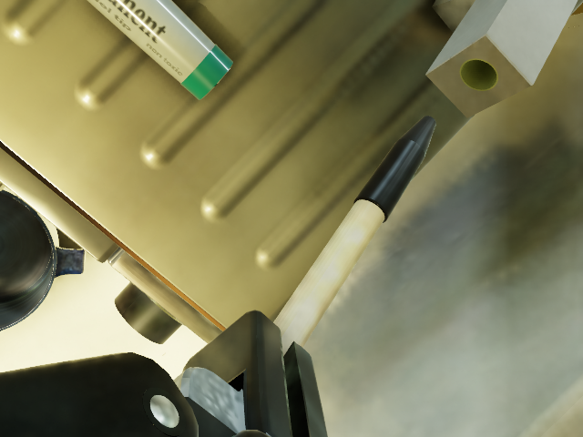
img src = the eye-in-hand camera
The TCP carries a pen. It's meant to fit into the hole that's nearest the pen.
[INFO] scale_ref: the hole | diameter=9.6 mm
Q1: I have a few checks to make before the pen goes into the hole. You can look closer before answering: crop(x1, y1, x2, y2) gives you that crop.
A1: crop(350, 30, 530, 210)
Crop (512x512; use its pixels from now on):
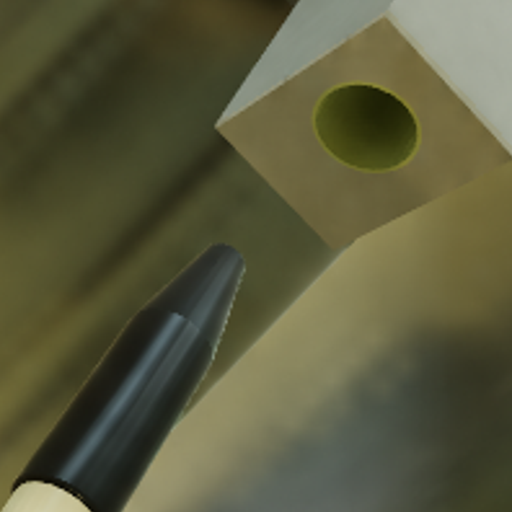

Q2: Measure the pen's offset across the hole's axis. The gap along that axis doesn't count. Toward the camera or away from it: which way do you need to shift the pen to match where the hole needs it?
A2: Toward

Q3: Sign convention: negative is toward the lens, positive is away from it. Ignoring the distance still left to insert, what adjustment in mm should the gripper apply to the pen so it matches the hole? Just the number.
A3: -7

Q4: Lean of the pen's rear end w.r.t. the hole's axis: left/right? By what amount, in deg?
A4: Left, 1 degree

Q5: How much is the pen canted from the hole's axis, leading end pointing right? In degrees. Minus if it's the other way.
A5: 1

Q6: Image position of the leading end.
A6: (225, 258)

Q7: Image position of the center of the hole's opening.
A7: (365, 128)

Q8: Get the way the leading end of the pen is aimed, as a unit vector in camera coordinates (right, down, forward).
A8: [0.54, -0.72, 0.44]

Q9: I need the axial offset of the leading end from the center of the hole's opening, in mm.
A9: 16 mm

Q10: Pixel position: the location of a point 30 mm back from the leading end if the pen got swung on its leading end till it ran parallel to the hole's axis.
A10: (80, 488)
